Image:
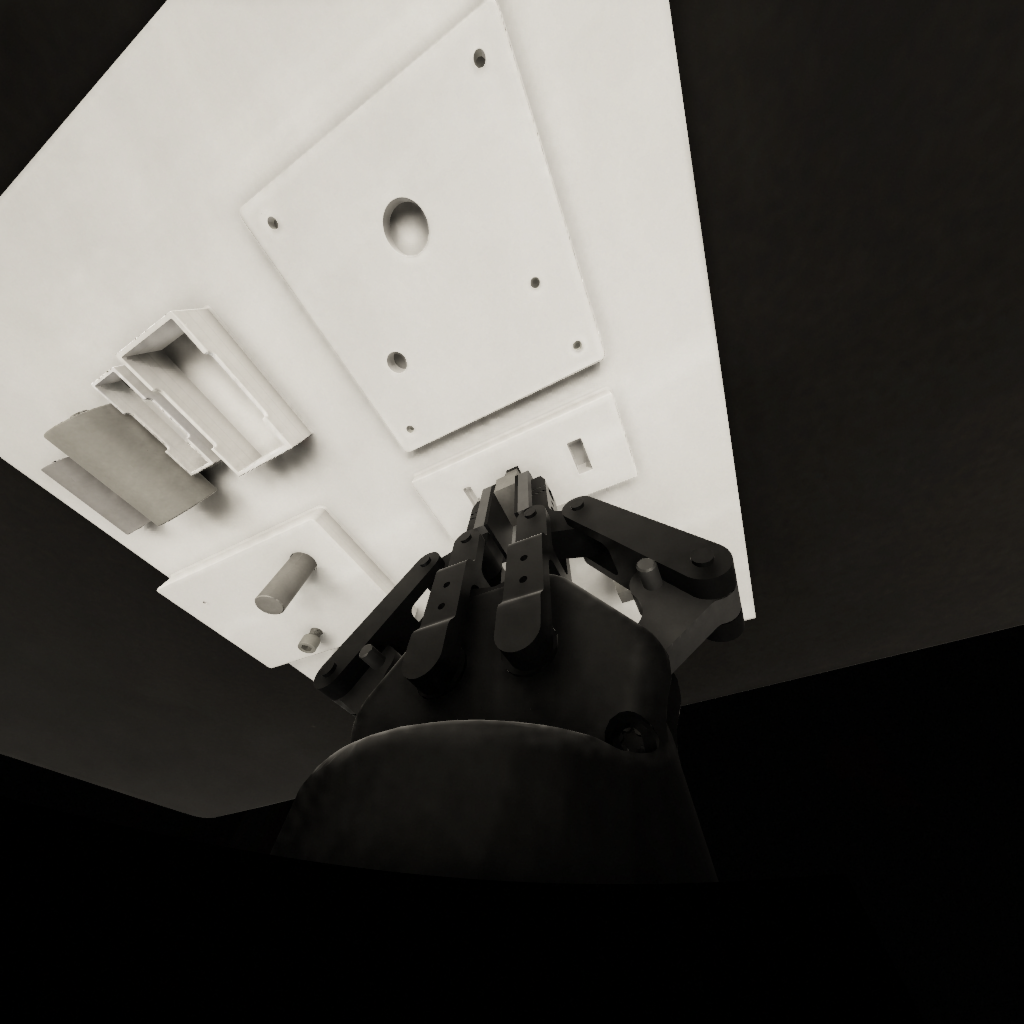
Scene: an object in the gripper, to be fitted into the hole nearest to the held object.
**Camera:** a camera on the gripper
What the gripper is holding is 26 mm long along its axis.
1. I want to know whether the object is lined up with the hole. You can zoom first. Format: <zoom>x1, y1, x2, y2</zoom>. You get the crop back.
<zoom>470, 450, 570, 550</zoom>
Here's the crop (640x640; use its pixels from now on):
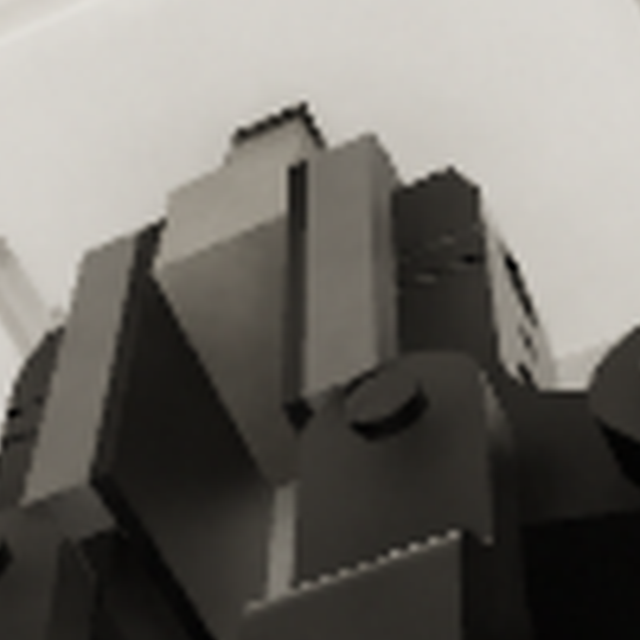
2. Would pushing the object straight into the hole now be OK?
Not yet. Tilt the object's rear end 3° right and 5° farther from the camera, pivoting on its leading end. Then push it straight in.
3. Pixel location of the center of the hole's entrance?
(298, 212)
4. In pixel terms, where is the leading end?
(301, 217)
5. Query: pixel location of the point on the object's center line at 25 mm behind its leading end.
(279, 351)
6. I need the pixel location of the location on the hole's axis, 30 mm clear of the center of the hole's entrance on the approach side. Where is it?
(290, 405)
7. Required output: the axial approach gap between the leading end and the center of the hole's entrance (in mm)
1.2 mm
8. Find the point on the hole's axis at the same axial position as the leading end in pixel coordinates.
(298, 219)
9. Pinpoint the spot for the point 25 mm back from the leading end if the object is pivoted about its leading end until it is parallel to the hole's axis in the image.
(295, 374)
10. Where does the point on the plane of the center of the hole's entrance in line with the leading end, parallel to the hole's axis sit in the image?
(301, 210)
